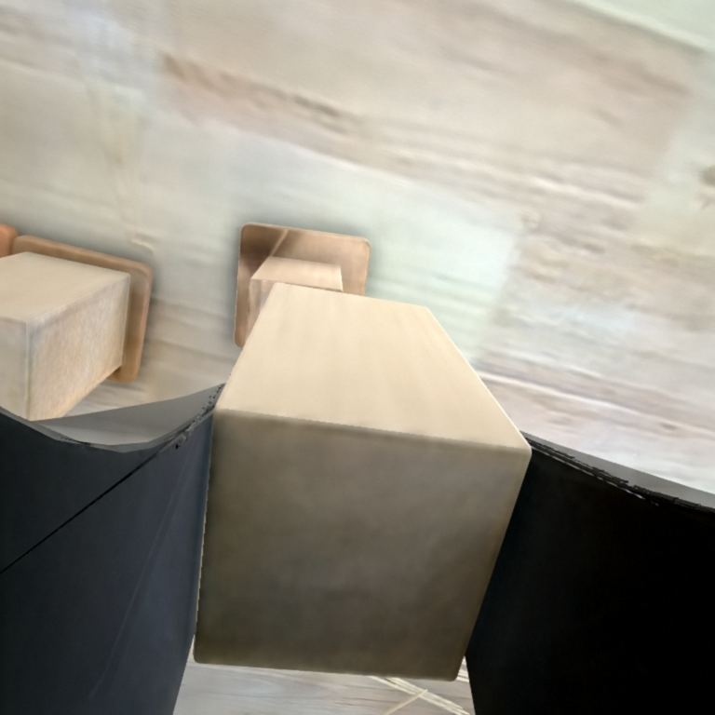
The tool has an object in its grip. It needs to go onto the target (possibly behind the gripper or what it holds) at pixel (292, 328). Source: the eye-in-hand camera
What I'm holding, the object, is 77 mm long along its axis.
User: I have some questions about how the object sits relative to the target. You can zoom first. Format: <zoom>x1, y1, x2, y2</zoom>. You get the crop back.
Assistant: <zoom>160, 210, 560, 610</zoom>
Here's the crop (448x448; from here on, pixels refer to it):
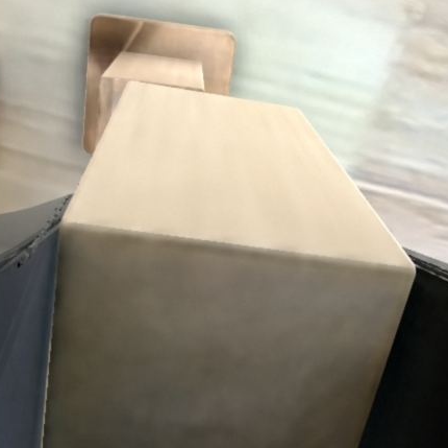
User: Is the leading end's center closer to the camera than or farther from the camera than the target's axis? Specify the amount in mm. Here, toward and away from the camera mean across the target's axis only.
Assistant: 0.5 mm farther
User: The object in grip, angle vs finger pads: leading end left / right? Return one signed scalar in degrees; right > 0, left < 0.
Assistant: +1
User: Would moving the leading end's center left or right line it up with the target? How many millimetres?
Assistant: 15.9 mm left
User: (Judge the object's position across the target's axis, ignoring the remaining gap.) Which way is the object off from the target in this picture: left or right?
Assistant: right
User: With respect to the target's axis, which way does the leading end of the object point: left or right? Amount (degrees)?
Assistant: 0°
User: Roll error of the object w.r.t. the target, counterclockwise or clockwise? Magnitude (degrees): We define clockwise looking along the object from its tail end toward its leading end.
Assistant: 1° clockwise
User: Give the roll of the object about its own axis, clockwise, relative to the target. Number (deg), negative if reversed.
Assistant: +1
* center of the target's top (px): [148, 132]
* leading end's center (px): [201, 177]
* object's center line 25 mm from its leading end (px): [204, 219]
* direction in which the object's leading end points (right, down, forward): [-0.05, -0.34, 0.94]
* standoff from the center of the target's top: 33.6 mm
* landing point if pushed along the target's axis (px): [199, 139]
